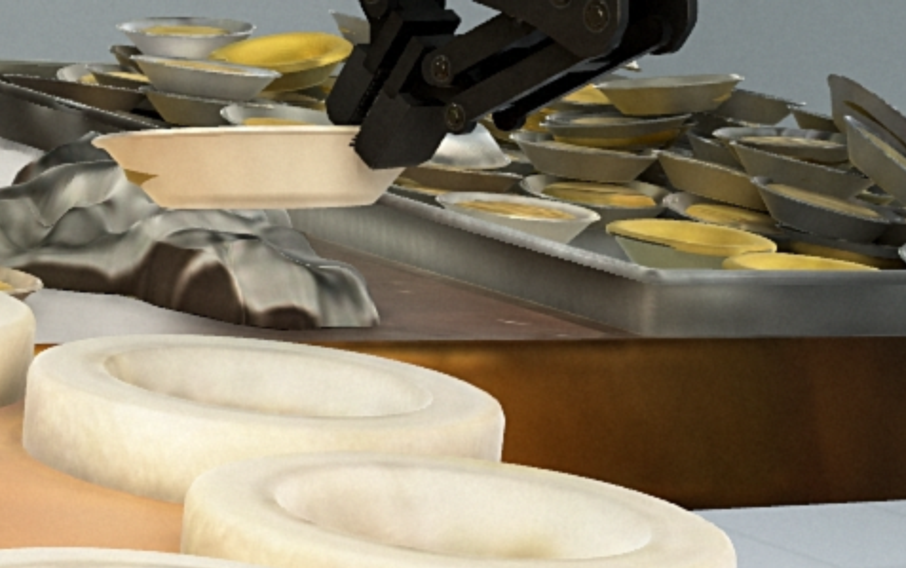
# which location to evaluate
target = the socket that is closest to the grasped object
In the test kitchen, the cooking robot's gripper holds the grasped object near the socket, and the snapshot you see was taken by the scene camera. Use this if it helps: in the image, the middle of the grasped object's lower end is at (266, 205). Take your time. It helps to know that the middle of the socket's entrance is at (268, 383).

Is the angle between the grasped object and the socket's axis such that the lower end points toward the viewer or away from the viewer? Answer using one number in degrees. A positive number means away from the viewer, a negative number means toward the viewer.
-9

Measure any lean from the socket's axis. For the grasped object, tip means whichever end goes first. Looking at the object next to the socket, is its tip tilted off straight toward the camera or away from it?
Its tip is tilted off toward the camera.

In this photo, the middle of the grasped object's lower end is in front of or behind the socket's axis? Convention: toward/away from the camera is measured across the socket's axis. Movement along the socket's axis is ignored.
Behind

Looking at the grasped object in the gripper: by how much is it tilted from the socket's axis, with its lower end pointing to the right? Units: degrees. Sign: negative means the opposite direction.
7
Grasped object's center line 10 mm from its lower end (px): (266, 158)
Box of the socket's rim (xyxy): [108, 352, 427, 416]
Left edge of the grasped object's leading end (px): (153, 206)
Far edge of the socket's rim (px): (270, 356)
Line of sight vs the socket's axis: 80°
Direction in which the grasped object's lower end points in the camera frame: [0.02, 1.00, 0.08]
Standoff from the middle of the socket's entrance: 37 mm
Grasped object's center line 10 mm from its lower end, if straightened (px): (271, 159)
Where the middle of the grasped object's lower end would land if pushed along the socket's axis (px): (249, 374)
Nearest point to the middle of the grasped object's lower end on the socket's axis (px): (285, 212)
